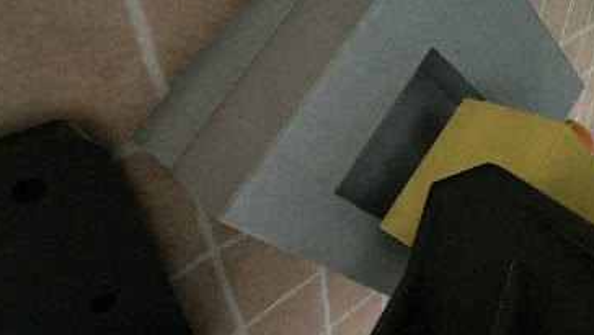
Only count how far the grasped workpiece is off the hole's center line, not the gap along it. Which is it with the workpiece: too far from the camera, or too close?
Too far from the camera, 7.4 mm.
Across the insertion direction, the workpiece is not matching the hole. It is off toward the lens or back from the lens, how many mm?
Back from the lens, 7.4 mm.
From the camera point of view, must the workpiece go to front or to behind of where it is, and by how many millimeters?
To front, 7.4 mm
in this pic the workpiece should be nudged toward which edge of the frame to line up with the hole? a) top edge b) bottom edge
a
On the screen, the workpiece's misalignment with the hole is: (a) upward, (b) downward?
(b) downward
